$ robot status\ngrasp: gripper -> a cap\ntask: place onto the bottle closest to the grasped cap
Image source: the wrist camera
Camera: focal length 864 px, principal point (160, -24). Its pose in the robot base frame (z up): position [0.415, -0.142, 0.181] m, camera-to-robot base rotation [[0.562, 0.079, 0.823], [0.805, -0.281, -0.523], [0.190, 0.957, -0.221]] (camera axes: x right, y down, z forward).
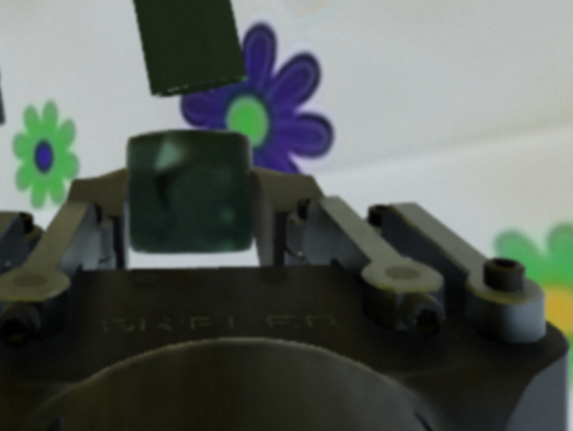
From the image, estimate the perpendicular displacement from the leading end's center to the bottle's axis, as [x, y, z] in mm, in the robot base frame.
[2.2, 5.0, 0.0]
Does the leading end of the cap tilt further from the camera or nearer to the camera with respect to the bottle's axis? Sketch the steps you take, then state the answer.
If it were straight, the cap would be seen about 88° from end-on
It's seen about 85° from end-on
Its tail end leans 88 - 85 = 3° nearer to the camera, so its leading end points further from the camera
=> Further
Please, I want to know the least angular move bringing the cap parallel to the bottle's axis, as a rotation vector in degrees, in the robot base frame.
[-7, 8, 0]
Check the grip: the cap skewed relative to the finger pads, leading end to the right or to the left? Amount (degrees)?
0°
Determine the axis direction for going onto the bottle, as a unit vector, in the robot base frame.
[0.00, 0.00, -1.00]
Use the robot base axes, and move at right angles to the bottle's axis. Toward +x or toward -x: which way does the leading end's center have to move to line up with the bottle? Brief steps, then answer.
Move to the right ≈ 5.4 mm, along [0.53, 0.85, 0.00]
Move further from the camera ≈ -0.8 mm, along [0.85, -0.53, 0.00]
x: 5.4 × 0.53 + -0.8 × 0.85 = 2.2 mm
=> +x
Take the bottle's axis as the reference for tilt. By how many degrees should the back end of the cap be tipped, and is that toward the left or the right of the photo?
10°, toward the right.
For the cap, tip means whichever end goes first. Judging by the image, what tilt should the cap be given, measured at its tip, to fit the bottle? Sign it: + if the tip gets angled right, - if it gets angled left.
-10°
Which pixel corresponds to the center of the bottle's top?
(200, 87)
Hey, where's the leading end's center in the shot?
(188, 134)
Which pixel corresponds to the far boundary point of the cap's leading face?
(189, 139)
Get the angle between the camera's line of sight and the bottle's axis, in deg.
85
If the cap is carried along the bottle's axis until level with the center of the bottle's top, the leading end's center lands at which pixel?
(180, 92)
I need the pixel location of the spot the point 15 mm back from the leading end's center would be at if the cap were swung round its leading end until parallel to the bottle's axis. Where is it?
(200, 193)
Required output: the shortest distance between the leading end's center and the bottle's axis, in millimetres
5.4
